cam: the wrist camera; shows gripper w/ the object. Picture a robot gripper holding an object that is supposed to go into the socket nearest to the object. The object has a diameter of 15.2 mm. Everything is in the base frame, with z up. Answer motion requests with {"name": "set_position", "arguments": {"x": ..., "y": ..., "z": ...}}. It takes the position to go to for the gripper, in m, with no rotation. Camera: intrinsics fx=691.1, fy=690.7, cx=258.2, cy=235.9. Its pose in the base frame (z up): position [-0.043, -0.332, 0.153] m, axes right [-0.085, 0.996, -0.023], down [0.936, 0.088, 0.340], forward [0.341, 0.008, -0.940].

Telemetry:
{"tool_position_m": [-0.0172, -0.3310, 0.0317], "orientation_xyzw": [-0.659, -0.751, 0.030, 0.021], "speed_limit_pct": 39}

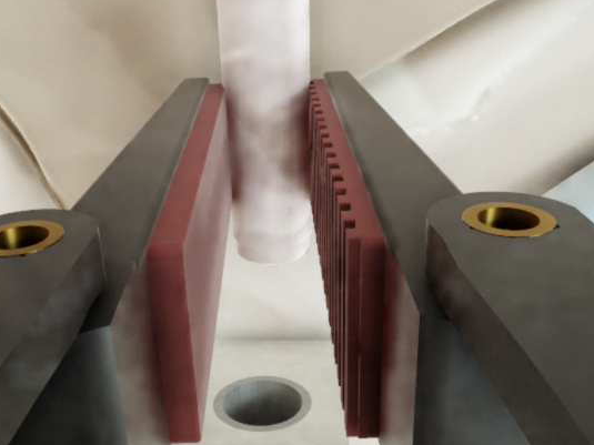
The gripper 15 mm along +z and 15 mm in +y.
{"name": "set_position", "arguments": {"x": -0.0172, "y": -0.3160, "z": 0.0467}}
